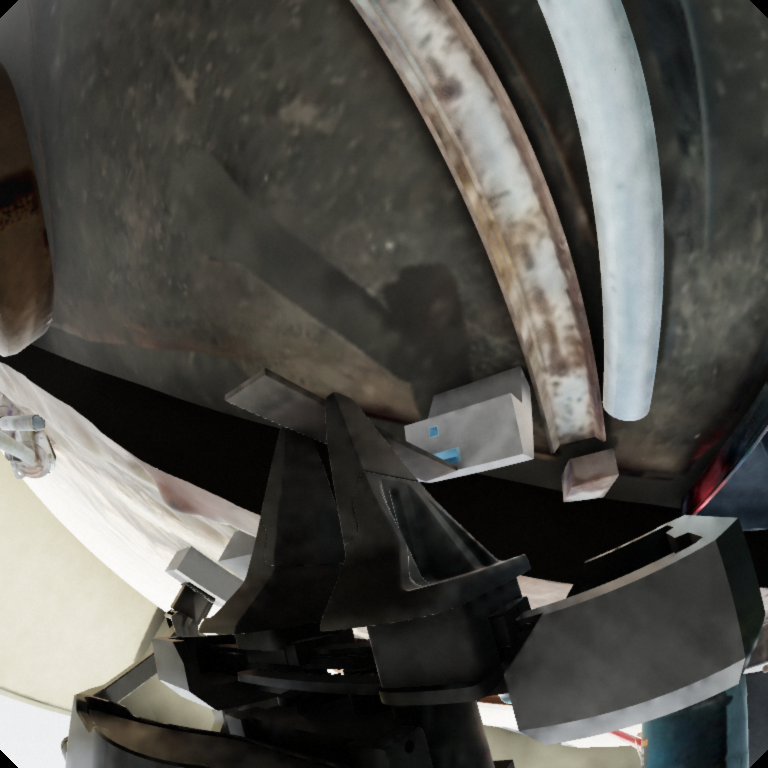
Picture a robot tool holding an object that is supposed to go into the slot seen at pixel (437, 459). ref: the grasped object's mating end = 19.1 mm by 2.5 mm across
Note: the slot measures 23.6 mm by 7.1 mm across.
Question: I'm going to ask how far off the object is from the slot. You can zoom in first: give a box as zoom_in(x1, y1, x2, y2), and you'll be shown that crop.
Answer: zoom_in(370, 420, 480, 530)
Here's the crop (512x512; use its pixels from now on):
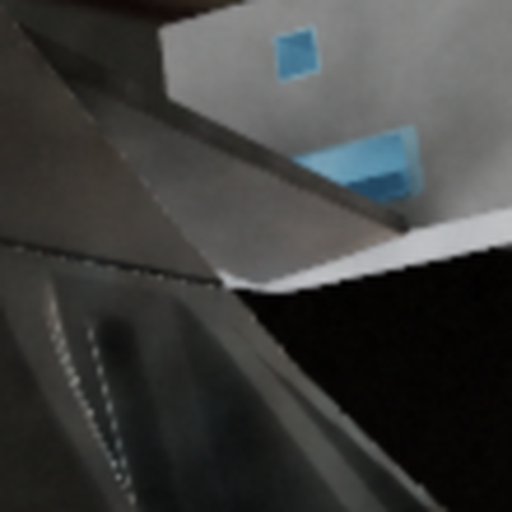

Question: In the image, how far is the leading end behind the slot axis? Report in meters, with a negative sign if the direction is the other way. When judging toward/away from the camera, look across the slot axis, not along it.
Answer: -0.006

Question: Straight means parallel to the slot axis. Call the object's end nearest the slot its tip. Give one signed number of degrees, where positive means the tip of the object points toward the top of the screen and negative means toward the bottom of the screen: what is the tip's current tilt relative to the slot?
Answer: -7

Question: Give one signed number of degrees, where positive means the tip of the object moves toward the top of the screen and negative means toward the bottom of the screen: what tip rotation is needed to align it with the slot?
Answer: 7

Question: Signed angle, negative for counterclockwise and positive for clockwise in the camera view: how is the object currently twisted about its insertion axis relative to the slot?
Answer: -8°

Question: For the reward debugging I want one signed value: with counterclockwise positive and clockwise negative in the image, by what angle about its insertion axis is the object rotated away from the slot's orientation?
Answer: 8°

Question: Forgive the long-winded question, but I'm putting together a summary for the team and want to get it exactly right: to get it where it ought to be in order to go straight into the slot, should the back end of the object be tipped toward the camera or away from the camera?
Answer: Toward

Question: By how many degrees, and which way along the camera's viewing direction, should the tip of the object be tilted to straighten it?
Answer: 4° away from the camera

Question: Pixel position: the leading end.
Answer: (334, 254)

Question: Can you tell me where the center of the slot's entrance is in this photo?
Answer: (314, 185)

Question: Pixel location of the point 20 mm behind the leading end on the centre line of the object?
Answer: (240, 213)

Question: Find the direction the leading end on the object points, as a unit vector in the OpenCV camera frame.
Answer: [0.60, 0.40, 0.69]

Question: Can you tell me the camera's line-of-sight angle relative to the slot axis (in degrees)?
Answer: 29

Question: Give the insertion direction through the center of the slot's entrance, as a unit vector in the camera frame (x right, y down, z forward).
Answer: [0.59, 0.28, 0.76]

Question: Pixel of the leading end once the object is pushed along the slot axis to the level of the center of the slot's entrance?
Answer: (346, 256)

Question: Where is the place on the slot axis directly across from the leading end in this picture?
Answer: (302, 182)
